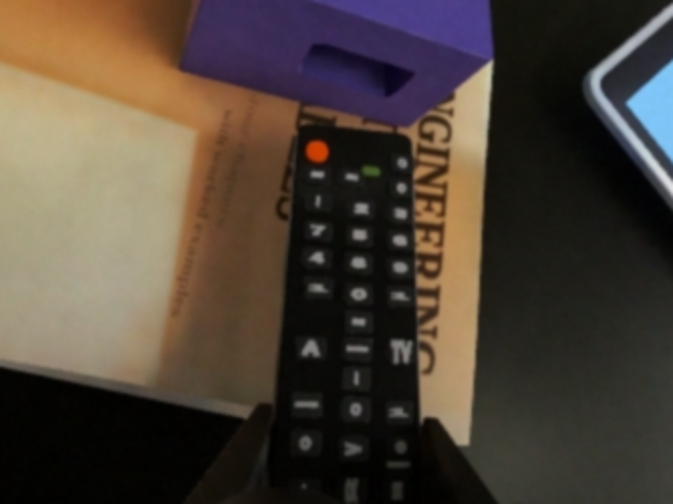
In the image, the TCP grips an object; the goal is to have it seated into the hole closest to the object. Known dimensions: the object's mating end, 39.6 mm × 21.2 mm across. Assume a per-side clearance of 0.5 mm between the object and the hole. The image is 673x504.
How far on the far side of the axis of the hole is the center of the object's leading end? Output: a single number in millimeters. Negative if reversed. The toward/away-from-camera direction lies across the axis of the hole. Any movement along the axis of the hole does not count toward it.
-3.2
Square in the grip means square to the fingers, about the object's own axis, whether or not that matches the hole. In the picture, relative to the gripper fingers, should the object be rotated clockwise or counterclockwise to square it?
It should be rotated counterclockwise.
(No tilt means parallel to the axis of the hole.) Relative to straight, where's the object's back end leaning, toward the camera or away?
It's leaning away from the camera.
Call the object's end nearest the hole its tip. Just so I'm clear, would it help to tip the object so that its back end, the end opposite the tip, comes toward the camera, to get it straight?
Yes
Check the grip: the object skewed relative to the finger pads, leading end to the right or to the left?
Left
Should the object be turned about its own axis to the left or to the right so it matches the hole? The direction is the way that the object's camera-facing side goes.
Right
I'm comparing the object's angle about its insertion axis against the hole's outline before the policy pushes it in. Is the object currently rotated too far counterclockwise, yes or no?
Yes.
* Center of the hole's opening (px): x=355, y=72
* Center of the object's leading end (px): x=351, y=137
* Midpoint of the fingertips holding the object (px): x=339, y=423
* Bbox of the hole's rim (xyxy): [299, 43, 415, 96]
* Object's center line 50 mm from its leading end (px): x=346, y=285
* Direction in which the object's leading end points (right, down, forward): [0.02, -0.94, 0.35]
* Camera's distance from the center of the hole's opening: 20.9 cm
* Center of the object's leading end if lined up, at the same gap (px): x=352, y=141
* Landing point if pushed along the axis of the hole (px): x=355, y=67
